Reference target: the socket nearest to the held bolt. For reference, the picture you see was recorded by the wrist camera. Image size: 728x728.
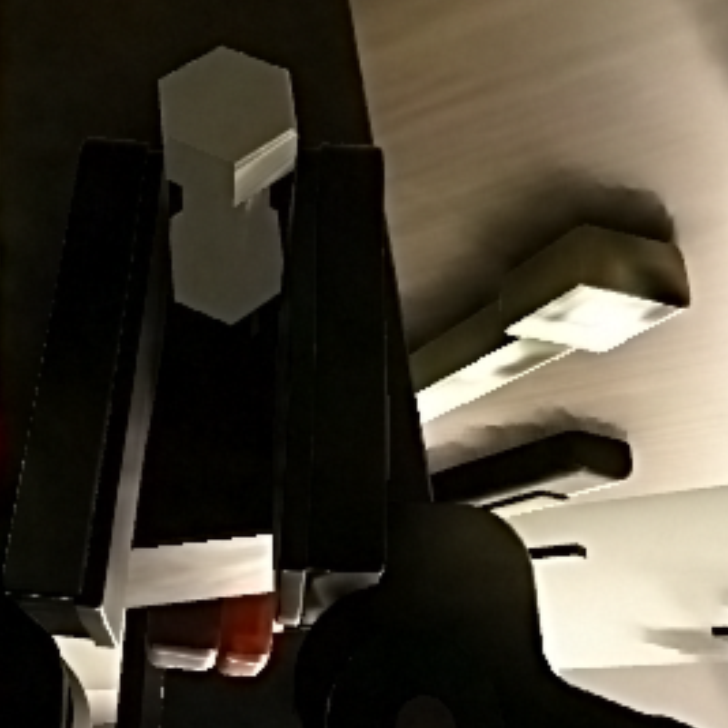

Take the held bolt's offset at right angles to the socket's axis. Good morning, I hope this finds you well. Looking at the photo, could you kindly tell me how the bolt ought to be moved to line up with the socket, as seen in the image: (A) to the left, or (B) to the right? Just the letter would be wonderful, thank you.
A

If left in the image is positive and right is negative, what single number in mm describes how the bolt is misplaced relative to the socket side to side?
-2.6 mm

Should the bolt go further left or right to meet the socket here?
left

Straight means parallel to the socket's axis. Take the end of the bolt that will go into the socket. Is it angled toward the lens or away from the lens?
Toward the lens

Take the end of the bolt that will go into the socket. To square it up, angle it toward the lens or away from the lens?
Away from the lens

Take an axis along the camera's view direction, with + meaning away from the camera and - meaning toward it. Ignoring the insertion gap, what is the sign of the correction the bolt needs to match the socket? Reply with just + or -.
-

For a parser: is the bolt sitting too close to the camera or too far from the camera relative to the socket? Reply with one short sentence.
It is too far from the camera.

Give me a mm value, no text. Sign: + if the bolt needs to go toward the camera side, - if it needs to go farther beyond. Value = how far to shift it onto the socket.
3.1
